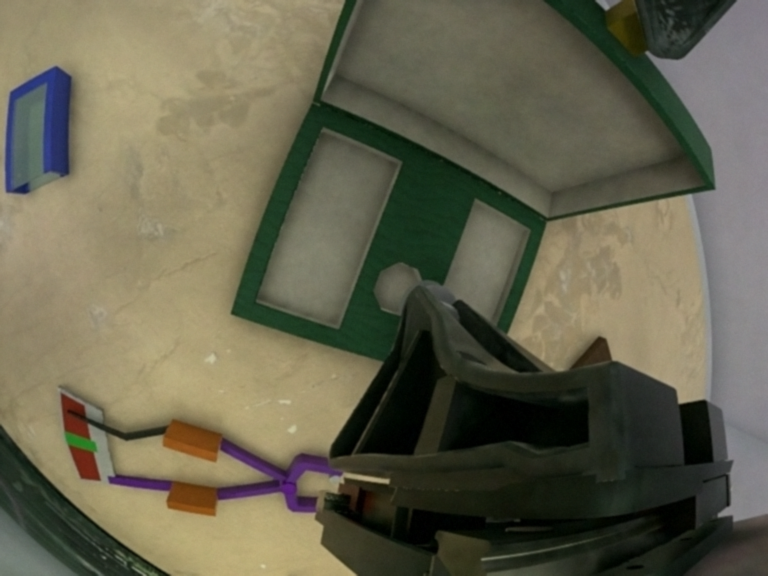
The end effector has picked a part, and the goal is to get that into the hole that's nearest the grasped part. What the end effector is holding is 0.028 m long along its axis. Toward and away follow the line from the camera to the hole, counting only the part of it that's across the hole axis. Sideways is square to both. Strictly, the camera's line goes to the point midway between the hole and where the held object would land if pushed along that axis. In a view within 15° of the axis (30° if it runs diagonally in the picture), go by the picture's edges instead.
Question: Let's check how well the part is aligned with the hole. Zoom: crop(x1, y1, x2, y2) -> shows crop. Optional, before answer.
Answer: crop(350, 250, 470, 370)
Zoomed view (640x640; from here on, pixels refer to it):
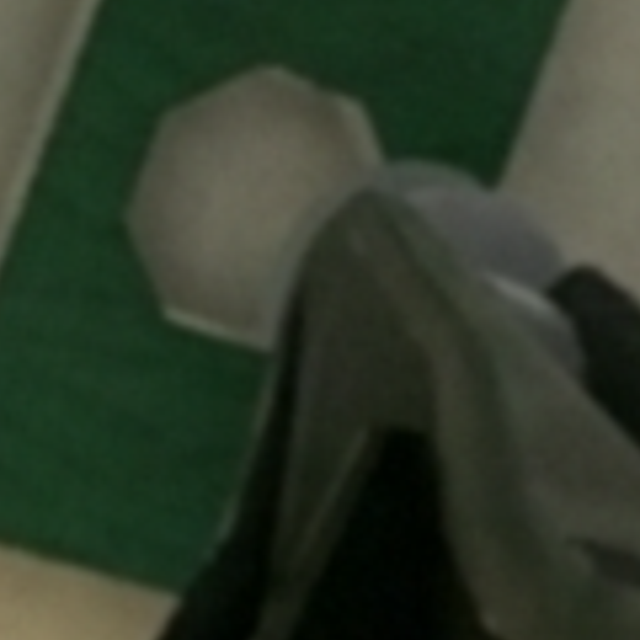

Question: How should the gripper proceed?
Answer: Swing the part's rear end 5 degrees up in the image, pivoting on its leading end. Move the part 0.0014 m up in the image and 0.0037 m toward the camera. Then push it straight in.

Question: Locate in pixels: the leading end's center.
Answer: x=396, y=297

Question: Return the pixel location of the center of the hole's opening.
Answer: x=267, y=211

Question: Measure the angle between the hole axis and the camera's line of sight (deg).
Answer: 21 degrees

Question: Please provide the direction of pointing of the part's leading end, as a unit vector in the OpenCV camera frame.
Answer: [-0.20, -0.22, 0.96]

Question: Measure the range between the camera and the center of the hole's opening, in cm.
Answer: 19.5 cm

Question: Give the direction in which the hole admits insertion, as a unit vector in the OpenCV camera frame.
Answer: [-0.27, -0.16, 0.95]

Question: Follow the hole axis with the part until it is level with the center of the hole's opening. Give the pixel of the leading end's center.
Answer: x=289, y=238
